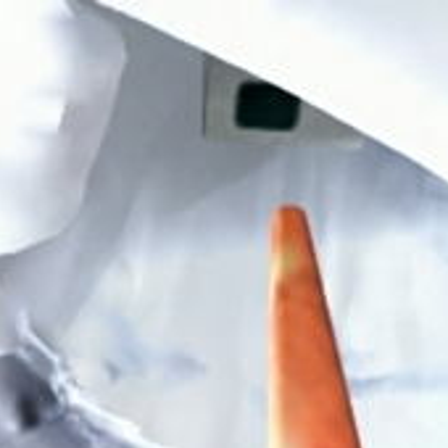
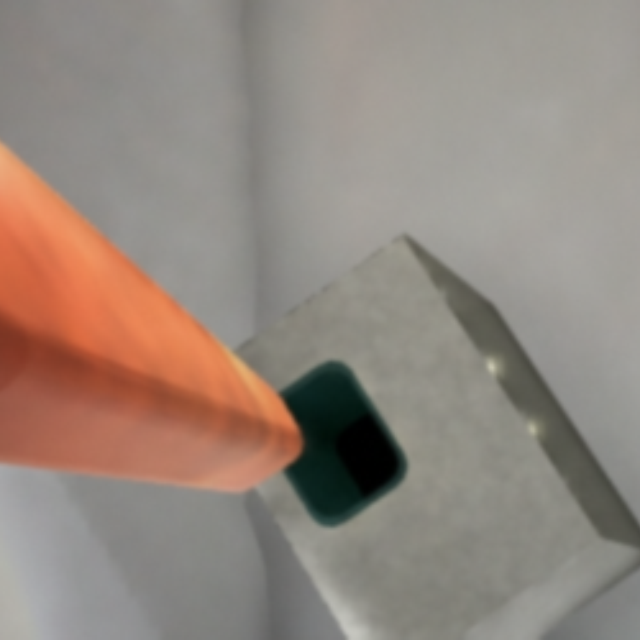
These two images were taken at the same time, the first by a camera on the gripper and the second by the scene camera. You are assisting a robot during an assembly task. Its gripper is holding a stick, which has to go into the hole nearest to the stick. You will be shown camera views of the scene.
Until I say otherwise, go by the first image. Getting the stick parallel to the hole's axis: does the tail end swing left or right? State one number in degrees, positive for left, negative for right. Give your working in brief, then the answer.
Leading end at (287, 219)
50 mm back along its center line: (308, 398)
If it were straight, that would be at (292, 421)
The difference has a component of 15.4 px right
At about 5.68 px/mm, that's 15.4 / 5.68 = 2.7 mm
Its tail end leans asin(2.7 / 50) = 3° that way, so its leading end points left
=> 3

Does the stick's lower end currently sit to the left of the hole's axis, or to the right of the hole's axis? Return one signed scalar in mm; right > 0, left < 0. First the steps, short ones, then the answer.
Leading end at (287, 219), hole at (267, 106)
Gap along the axis ≈ 31.9 mm
Pushed straight in, it lands at (285, 104)
Its miss has a component of 17.5 px right
Scale that way ≈ 5.01 px/mm
Offset = 17.5 / 5.01 = 3.5 mm
=> 3.5

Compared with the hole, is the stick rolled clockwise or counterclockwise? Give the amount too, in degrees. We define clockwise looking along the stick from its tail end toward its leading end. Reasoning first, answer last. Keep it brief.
Across its leading end, its midline runs from (272, 218) to (303, 220)
Matched to the hole, that would run from (272, 218) to (303, 219)
So it's rolled about 2° clockwise
=> 2° clockwise

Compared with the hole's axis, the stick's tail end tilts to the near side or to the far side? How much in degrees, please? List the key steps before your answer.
If it were straight, the stick would be seen about 39° from end-on
It's seen about 33° from end-on
Its tail end leans 39 - 33 = 6° to the near side, so its leading end points to the far side
=> 6° to the near side
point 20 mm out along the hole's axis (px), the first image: (268, 177)
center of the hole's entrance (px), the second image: (331, 443)
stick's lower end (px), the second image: (255, 442)
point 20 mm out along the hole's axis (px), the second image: (269, 423)
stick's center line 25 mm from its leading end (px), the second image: (184, 400)
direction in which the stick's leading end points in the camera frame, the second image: [0.01, 0.25, 0.97]
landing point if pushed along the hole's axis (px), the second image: (357, 470)

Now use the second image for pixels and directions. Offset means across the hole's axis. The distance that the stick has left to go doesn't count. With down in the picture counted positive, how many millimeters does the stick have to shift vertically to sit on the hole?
-2.5 mm

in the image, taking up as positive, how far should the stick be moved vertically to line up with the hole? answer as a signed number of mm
+2.5 mm

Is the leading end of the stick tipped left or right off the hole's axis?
left

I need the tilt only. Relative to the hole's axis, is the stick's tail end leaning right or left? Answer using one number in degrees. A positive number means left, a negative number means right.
-6
